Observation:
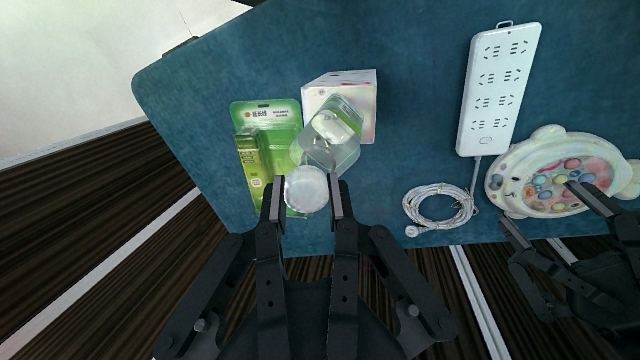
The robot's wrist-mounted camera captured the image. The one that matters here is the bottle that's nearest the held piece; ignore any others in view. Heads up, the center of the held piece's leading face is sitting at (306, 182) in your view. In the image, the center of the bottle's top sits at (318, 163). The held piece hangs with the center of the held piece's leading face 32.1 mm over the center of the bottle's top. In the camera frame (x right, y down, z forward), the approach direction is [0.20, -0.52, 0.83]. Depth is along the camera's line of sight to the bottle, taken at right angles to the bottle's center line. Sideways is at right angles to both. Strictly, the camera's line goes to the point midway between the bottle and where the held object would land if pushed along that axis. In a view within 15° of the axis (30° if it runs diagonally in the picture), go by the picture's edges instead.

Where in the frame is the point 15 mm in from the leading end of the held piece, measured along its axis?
(306, 195)

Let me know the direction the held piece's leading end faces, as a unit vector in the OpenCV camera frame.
[-0.06, -0.60, 0.80]

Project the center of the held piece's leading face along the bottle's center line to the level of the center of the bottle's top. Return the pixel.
(315, 163)

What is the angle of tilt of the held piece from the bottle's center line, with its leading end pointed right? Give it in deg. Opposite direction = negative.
-16

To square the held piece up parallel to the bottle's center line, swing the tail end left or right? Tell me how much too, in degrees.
left, 16 deg

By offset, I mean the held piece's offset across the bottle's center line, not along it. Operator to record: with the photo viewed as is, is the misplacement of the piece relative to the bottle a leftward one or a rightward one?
Leftward
